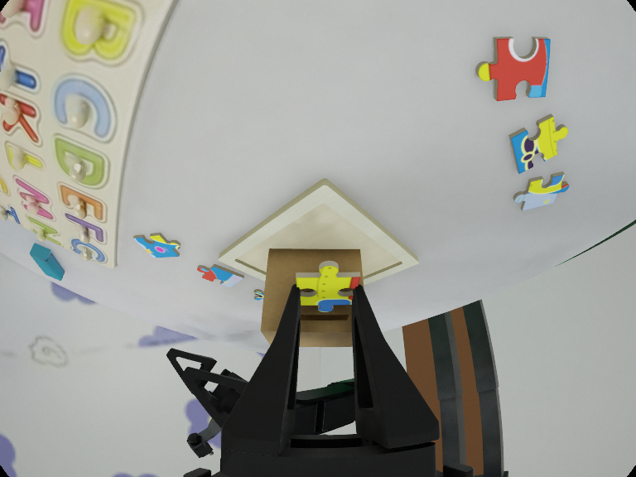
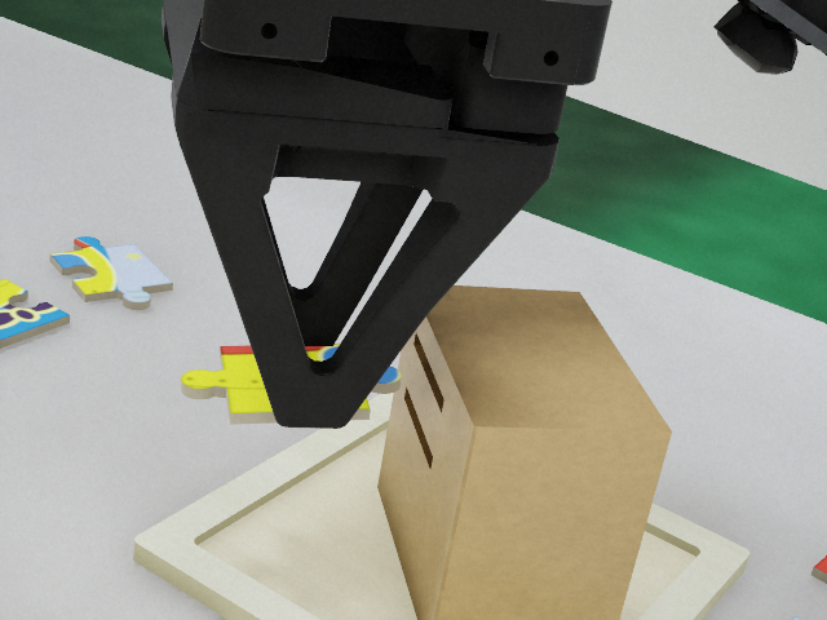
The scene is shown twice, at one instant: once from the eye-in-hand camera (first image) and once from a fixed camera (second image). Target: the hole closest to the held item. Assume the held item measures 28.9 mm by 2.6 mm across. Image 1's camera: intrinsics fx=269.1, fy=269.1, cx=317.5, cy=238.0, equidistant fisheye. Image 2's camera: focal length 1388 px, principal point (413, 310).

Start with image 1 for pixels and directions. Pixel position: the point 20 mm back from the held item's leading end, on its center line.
(326, 293)
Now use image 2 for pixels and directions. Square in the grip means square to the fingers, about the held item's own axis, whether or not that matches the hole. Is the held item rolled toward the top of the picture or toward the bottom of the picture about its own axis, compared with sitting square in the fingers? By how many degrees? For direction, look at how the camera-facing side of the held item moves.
1° up
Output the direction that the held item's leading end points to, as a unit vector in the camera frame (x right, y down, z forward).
[0.98, -0.02, 0.21]
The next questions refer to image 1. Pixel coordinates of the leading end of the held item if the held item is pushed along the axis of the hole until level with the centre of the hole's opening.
(325, 313)
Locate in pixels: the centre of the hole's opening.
(323, 317)
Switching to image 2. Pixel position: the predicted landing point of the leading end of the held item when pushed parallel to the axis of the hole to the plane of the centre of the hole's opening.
(425, 379)
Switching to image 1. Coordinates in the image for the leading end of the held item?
(325, 310)
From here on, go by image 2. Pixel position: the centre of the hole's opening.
(428, 370)
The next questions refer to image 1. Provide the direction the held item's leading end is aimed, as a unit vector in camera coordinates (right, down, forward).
[-0.01, 0.64, 0.77]
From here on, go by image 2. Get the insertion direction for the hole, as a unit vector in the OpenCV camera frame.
[0.97, 0.05, 0.25]
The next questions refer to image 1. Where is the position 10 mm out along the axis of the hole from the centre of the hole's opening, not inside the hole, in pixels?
(324, 311)
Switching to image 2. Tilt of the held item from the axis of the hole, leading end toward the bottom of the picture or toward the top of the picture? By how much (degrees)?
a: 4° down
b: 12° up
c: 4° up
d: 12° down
c
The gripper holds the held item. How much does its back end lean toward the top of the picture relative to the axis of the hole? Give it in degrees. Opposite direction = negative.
-4
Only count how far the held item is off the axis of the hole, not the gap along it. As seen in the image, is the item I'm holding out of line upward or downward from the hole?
downward
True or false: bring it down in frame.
False
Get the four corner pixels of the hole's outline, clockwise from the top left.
(416, 331), (444, 399), (441, 413), (413, 344)
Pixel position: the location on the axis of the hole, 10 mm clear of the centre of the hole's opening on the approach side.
(383, 369)
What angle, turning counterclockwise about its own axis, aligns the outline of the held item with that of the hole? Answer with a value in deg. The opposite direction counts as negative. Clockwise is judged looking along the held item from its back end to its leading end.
-1
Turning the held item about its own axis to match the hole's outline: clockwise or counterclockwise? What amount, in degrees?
1° clockwise
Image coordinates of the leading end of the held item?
(400, 378)
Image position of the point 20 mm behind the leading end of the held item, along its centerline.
(309, 381)
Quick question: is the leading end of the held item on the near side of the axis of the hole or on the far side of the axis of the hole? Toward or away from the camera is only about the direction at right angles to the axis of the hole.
Far side
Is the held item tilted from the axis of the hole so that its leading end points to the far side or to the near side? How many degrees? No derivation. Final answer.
2° to the near side
